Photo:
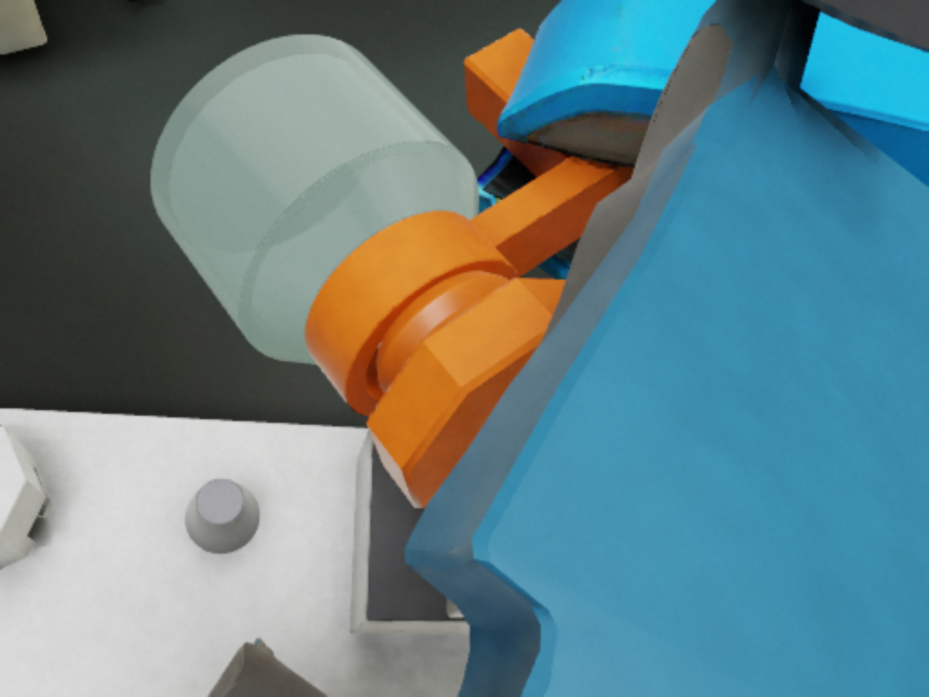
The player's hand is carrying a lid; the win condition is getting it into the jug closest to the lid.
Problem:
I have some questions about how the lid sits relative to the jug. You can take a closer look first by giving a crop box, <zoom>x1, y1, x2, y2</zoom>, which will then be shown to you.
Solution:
<zoom>330, 230, 580, 480</zoom>
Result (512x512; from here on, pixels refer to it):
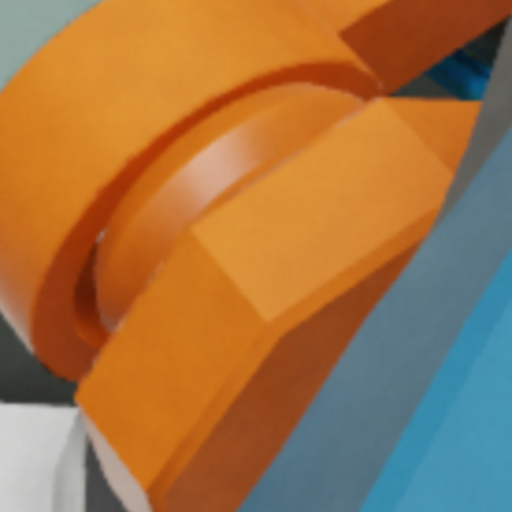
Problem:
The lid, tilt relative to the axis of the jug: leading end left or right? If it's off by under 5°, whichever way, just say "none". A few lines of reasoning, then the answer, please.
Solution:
Leading end at (223, 200)
10 mm back along its center line: (290, 279)
If it were straight, that would be at (290, 279)
The difference has a component of 0.7 px left
At about 11.6 px/mm, that's 0.7 / 11.6 = 0.1 mm
Its back end leans asin(0.1 / 10) = 1° that way, so its leading end points right
So: none
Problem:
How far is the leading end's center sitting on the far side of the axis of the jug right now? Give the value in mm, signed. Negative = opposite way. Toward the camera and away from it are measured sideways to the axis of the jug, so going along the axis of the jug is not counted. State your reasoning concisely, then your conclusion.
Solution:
Leading end at (223, 200), jug at (217, 229)
Gap along the axis ≈ 0.6 mm
Pushed straight in, it lands at (219, 196)
Its miss has a component of 23.8 px towards the camera
Scale that way ≈ 5.09 px/mm
Offset = 23.8 / 5.09 = 4.7 mm
So: -4.7
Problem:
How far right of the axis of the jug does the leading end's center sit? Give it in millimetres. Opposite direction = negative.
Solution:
2.1
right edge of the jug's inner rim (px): (348, 116)
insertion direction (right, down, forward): [-0.59, -0.68, 0.43]
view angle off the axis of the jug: 63°
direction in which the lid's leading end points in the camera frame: [-0.59, -0.69, 0.43]
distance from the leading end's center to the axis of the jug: 5.1 mm
